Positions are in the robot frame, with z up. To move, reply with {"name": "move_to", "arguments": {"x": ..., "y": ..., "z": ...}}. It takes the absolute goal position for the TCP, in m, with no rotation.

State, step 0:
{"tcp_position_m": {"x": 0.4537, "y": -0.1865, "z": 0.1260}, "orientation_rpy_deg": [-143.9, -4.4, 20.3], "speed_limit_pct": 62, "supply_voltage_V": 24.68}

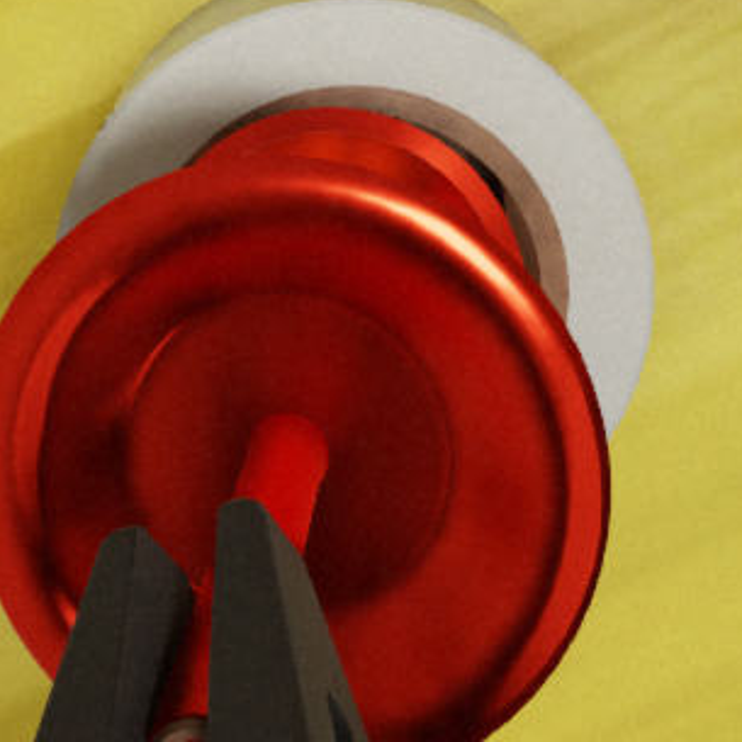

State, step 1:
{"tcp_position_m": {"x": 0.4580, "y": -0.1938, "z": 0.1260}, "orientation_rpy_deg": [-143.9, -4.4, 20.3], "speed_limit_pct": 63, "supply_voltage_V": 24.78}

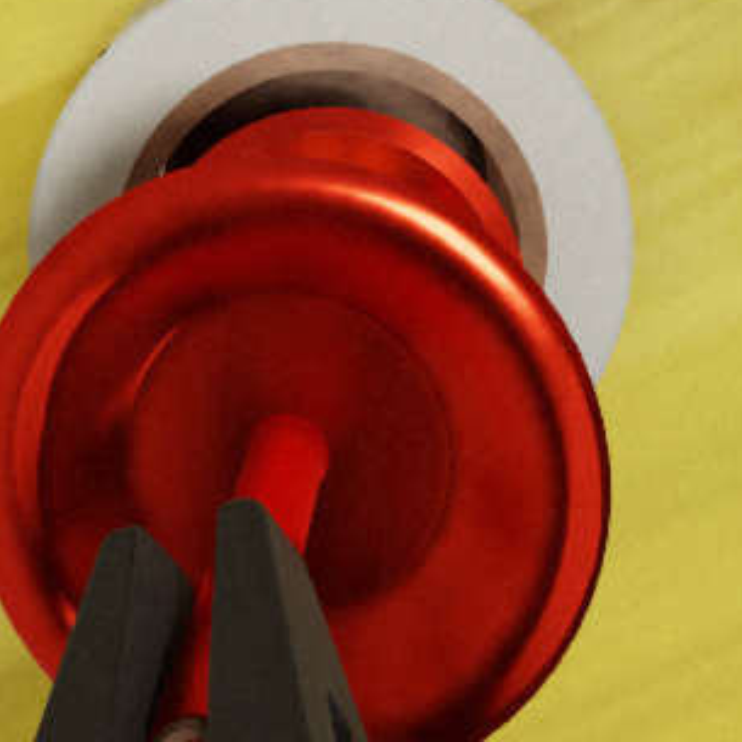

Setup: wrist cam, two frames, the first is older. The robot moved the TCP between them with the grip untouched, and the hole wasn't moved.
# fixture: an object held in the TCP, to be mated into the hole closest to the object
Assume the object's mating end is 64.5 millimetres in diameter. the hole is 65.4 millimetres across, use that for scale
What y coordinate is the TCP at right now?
-0.1938 m
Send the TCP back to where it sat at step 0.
{"name": "move_to", "arguments": {"x": 0.4537, "y": -0.1865, "z": 0.1260}}
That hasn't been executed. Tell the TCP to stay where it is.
{"name": "move_to", "arguments": {"x": 0.4580, "y": -0.1938, "z": 0.1260}}
